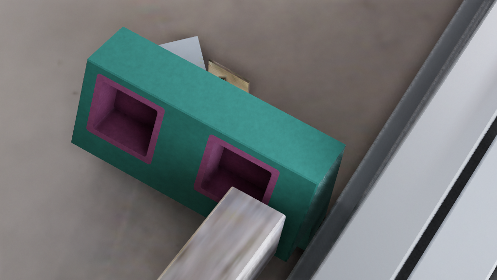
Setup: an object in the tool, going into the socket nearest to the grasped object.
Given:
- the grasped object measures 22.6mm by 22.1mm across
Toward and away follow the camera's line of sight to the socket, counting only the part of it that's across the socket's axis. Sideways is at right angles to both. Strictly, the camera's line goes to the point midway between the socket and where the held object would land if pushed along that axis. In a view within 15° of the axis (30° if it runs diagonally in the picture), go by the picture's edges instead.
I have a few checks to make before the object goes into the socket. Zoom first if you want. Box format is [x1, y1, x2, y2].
[170, 20, 430, 280]
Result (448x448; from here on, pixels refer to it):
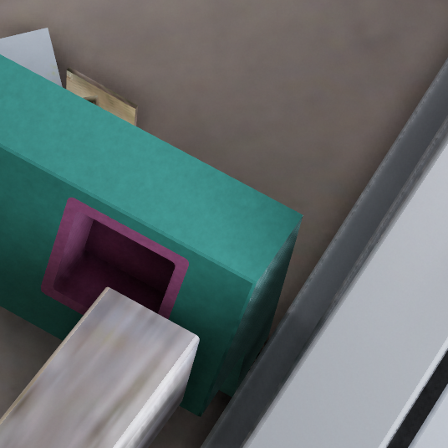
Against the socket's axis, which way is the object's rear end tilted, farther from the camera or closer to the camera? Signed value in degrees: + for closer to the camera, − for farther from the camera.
-7
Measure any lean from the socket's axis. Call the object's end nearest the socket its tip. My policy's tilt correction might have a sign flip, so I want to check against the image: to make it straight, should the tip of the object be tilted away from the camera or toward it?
The tip should be tilted away from the camera.
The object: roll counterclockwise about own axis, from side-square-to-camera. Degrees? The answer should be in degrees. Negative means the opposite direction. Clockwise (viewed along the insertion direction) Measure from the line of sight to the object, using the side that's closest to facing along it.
+14
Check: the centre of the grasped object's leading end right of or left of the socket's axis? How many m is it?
0.0138 m right
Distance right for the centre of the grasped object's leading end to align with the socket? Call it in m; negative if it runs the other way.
-0.0138
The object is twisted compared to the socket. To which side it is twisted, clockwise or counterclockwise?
Counterclockwise
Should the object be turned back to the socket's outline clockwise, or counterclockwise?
clockwise
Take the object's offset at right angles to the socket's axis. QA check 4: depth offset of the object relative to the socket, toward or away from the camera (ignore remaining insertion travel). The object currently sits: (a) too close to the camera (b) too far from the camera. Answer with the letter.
b
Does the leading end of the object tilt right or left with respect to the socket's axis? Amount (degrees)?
1° right
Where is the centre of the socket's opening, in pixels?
[112, 276]
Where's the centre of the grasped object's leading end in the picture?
[144, 345]
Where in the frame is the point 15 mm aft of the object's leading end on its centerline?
[107, 393]
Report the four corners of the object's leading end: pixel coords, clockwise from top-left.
[105, 285], [200, 337], [181, 403], [90, 353]
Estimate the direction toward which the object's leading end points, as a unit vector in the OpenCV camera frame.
[0.49, -0.60, 0.63]
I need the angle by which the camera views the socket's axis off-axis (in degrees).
46
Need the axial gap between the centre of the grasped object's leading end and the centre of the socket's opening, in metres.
0.0094
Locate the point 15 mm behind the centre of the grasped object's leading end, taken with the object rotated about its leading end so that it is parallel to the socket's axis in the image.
[111, 389]
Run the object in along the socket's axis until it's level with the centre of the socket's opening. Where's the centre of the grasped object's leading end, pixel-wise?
[163, 318]
